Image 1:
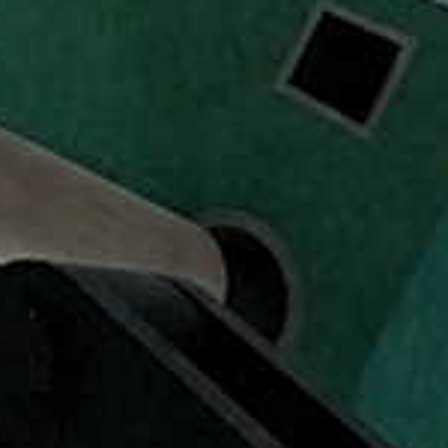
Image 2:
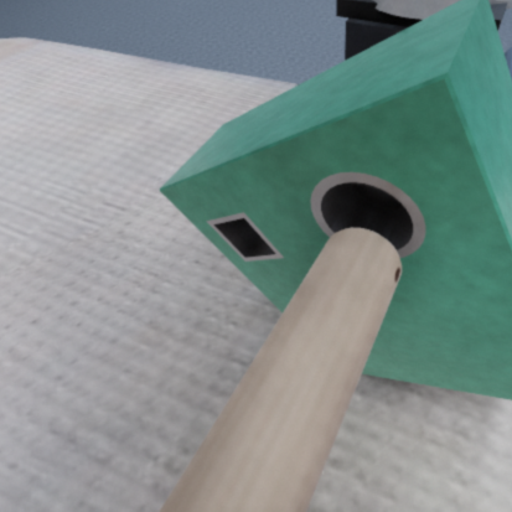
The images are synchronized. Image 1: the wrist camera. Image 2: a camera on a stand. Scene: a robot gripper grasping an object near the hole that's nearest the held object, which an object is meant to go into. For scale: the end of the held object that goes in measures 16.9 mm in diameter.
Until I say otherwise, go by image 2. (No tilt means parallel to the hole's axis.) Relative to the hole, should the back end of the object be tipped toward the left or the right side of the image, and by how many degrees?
Toward the right side, 2 degrees
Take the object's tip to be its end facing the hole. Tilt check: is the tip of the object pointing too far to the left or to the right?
right
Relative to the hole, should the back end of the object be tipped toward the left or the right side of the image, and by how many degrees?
Toward the right side, 2 degrees
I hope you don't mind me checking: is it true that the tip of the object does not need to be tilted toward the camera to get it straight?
No
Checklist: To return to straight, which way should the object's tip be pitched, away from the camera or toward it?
The tip should be pitched 5° toward the camera.
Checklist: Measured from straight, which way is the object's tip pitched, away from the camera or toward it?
The tip is pitched 5° away from the camera.
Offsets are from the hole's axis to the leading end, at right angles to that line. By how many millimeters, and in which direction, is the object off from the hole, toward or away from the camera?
1.3 mm away from the camera
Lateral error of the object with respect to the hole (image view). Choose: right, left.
Right
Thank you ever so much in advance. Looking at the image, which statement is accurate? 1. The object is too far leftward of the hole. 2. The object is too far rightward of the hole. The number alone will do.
2
